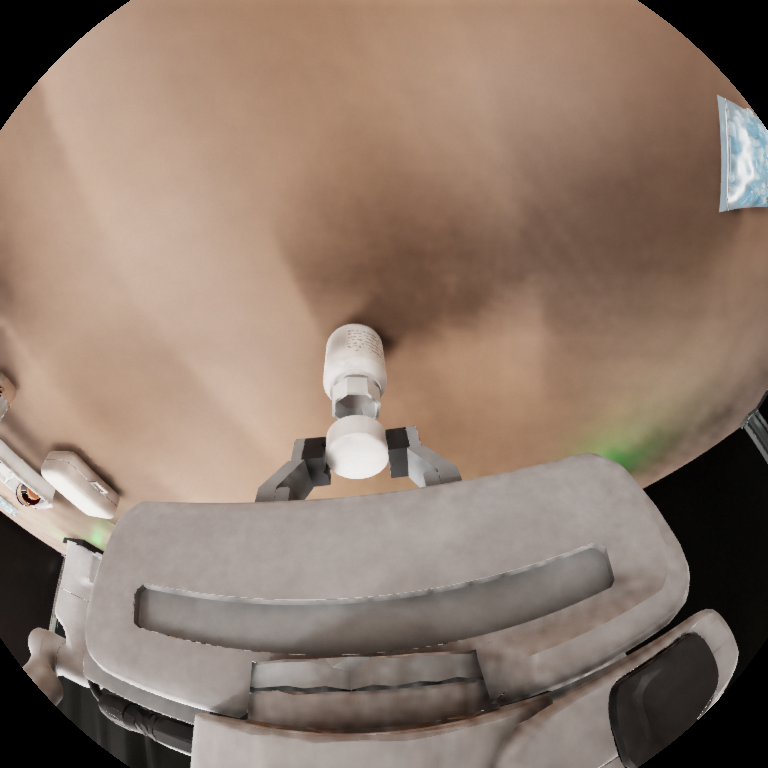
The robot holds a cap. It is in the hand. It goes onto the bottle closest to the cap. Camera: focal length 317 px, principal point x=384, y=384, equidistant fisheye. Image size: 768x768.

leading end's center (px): x=356, y=438
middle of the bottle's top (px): x=356, y=410
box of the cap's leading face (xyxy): [326, 414, 386, 459]
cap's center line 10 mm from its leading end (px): x=357, y=452
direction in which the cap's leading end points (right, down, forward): [-0.09, -0.53, 0.84]
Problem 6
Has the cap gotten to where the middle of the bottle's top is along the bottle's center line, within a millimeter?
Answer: no
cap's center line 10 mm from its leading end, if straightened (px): x=357, y=454
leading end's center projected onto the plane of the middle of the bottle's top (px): x=356, y=428
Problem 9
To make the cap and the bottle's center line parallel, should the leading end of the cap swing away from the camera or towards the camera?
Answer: towards
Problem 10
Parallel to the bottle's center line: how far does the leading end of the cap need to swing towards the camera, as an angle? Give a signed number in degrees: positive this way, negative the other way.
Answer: 10
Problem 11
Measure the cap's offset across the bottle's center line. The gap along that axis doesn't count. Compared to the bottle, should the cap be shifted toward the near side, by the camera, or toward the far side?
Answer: Toward the near side, 13.3 mm.
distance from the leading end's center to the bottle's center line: 0.0133 m
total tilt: 10 degrees
